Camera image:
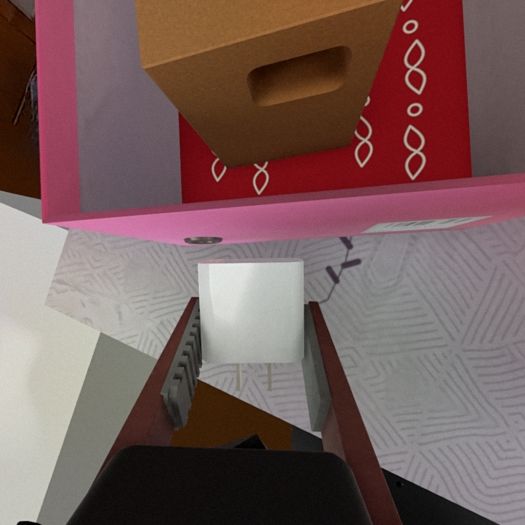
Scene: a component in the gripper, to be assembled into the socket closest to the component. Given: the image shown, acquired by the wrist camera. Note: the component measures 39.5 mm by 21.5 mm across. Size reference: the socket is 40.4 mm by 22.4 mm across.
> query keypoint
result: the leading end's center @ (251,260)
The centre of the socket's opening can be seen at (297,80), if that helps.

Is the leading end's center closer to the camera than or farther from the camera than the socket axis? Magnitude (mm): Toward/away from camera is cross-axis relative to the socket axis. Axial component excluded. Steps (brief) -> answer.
Leading end at (251,260), socket at (297,80)
Gap along the axis ≈ 71.0 mm
Pushed straight in, it lands at (232,84)
Its miss has a component of 7.6 px closer to the camera
Scale that way ≈ 1.9 px/mm
Offset = 7.6 / 1.9 = 4.0 mm
Answer: 4.0 mm closer
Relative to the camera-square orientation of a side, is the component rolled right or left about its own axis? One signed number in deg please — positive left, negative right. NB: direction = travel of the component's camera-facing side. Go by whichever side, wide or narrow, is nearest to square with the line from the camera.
4
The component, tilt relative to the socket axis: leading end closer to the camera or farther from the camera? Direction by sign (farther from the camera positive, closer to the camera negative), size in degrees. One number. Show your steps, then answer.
If it were straight, the component would be seen about 88° from end-on
It's seen about 95° from end-on
Its tail end leans 95 - 88 = 7° farther from the camera, so its leading end points closer to the camera
Answer: -7
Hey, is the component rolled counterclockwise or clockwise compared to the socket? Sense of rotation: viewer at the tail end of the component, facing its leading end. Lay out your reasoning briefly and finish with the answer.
Across its leading end, its midline runs from (201,261) to (301,259)
Matched to the socket, that would run from (204,260) to (302,260)
So it's rolled about 9° clockwise
Answer: Clockwise
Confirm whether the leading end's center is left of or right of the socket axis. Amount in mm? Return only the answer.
26.1 mm left
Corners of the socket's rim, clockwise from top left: (242,71), (355,41), (345,88), (255,108)
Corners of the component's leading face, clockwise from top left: (193,264), (208,259), (298,257), (306,262)
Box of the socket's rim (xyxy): [242, 41, 355, 108]
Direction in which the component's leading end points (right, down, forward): [-0.02, -1.00, -0.09]
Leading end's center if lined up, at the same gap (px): (317,253)
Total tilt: 8°
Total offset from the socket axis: 26.4 mm
